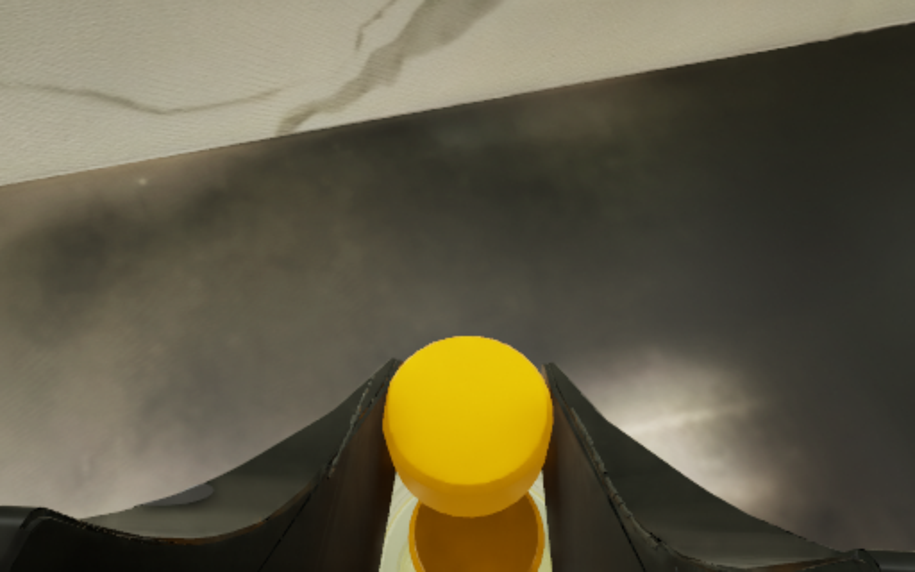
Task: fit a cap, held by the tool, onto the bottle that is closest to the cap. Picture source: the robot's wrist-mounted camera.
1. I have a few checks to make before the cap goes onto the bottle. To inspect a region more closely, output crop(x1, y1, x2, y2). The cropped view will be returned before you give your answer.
crop(260, 212, 620, 572)
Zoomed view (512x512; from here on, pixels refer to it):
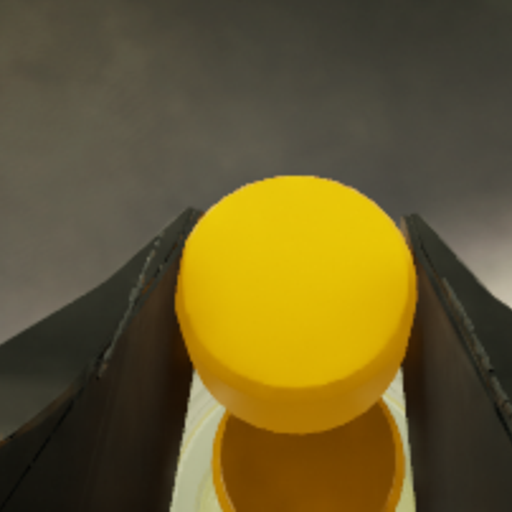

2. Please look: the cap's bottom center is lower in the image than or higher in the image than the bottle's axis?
Higher

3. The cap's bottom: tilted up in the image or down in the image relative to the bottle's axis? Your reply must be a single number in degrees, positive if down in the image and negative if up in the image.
6

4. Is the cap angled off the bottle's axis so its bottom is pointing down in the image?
Yes

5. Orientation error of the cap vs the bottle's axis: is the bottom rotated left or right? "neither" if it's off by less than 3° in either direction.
neither

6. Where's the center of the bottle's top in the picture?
(308, 453)

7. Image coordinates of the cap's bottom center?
(296, 320)

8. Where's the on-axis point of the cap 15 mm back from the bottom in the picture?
(294, 277)

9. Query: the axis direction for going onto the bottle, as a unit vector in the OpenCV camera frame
[0.02, 0.48, 0.88]

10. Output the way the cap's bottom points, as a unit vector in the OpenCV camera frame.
[0.03, 0.58, 0.82]

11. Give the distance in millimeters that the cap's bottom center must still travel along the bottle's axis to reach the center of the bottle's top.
Unclear from nearly end-on: roughly 3 to 19 mm. A side view would settle it.

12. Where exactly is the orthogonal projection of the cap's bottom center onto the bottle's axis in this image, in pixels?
(308, 438)

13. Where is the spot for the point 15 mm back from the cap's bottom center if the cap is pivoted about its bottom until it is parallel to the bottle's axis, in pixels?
(296, 289)

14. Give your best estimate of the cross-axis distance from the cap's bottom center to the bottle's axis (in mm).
16.6 mm
